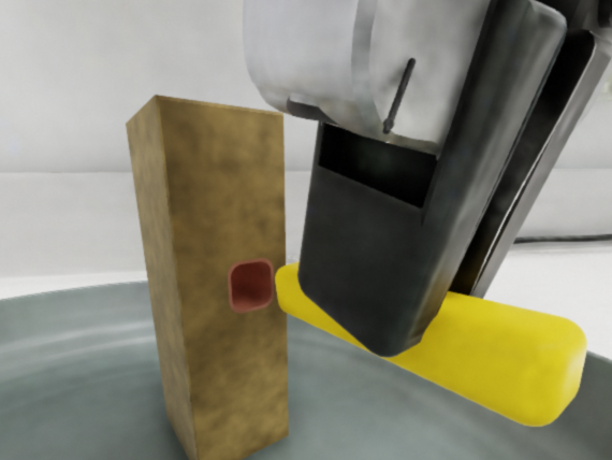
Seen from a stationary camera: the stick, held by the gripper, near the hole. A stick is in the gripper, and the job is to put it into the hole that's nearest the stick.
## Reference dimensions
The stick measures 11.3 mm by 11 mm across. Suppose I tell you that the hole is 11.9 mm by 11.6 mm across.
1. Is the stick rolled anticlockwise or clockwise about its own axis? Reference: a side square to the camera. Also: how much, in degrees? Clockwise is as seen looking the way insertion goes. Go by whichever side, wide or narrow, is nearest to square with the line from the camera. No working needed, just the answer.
anticlockwise, 32 degrees
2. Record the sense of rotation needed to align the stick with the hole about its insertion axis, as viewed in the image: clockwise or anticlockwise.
clockwise
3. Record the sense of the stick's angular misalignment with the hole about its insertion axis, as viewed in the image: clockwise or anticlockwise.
anticlockwise
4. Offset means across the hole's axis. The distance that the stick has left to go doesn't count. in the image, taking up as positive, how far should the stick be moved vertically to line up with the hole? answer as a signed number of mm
-4.0 mm
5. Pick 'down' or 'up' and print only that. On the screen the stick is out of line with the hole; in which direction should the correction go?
down
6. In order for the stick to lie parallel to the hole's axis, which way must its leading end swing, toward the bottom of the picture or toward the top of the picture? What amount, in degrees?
up, 1 degree
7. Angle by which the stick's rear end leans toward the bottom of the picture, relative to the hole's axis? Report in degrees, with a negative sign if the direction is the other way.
-1
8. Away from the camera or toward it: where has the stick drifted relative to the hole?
Away from it
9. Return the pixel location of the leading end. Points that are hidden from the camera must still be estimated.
x=291, y=283
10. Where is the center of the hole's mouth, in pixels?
x=252, y=285
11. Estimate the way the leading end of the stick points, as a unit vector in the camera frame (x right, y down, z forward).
[-0.56, -0.21, 0.80]
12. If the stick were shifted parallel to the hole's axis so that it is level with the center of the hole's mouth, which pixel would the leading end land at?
x=267, y=275
